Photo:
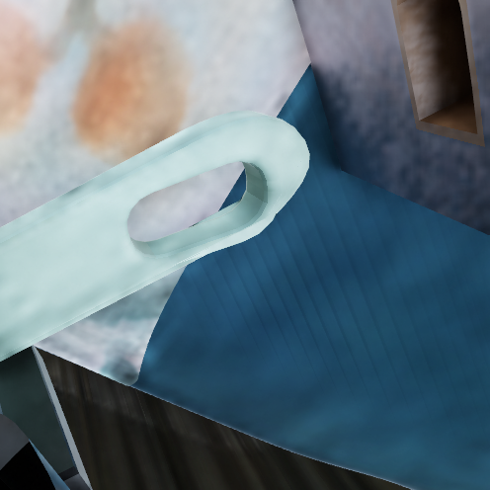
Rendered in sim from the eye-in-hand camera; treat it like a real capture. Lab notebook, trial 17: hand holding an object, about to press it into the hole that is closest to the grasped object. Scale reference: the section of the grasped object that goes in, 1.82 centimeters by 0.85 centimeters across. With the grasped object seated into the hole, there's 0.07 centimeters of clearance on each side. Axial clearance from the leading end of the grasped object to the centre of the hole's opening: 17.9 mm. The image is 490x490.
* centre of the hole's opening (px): (436, 63)
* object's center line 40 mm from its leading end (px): (53, 266)
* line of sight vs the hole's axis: 60 degrees
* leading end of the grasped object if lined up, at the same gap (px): (296, 139)
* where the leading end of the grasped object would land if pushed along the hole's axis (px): (434, 65)
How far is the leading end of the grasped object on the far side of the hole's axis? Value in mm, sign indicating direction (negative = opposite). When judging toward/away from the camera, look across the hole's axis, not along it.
0
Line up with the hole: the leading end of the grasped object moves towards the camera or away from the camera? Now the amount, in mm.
0 mm
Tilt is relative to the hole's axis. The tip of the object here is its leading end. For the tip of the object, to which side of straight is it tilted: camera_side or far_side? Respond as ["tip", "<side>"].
["tip", "far_side"]
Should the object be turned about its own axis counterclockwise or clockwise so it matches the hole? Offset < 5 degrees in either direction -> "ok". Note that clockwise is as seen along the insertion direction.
ok
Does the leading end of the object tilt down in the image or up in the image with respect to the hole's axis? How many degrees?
down, 1 degree
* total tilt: 3 degrees
